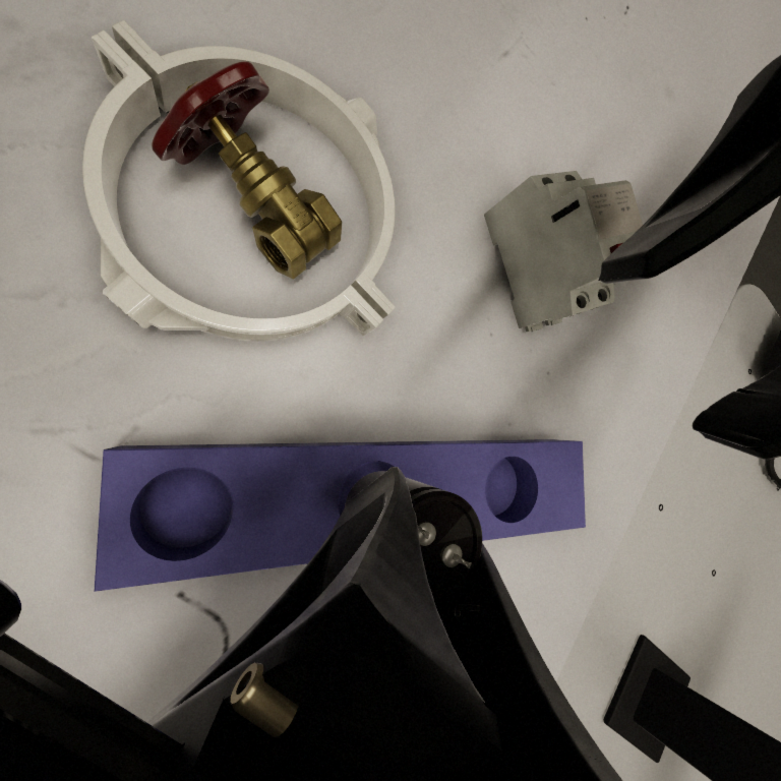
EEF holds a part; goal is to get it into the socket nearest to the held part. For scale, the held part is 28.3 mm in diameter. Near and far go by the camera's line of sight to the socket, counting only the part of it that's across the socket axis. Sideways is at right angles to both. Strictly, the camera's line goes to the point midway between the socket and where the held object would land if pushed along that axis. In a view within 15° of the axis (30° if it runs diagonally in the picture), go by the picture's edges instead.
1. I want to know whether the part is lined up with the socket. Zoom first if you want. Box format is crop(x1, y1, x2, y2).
crop(240, 350, 470, 580)
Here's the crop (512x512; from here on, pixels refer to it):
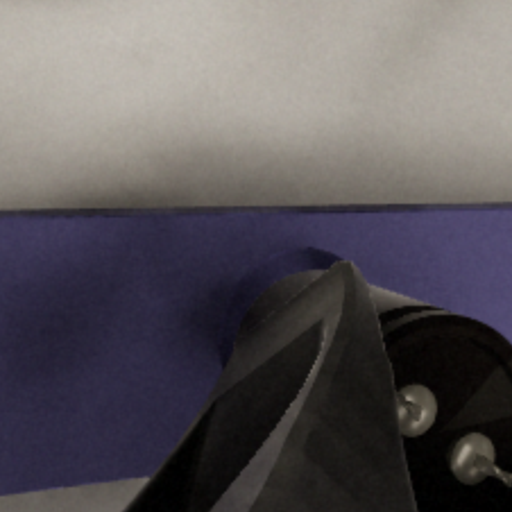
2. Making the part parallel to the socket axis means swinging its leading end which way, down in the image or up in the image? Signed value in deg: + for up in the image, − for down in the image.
-1
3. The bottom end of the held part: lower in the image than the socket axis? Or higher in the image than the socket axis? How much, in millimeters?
lower, 2.1 mm
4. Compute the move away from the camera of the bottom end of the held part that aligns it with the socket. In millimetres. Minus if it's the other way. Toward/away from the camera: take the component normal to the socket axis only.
3.2
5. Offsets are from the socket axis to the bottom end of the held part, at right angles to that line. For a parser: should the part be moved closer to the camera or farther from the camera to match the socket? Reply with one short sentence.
It should be moved farther from the camera.
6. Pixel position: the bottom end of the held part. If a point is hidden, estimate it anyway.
x=310, y=352
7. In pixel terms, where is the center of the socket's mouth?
x=301, y=333
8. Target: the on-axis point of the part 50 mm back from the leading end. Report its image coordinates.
x=447, y=437
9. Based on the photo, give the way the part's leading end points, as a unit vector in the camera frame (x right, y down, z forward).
[-0.36, 0.08, 0.93]
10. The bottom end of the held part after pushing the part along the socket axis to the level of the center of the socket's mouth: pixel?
x=281, y=336
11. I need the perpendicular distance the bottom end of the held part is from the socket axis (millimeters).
3.9 mm
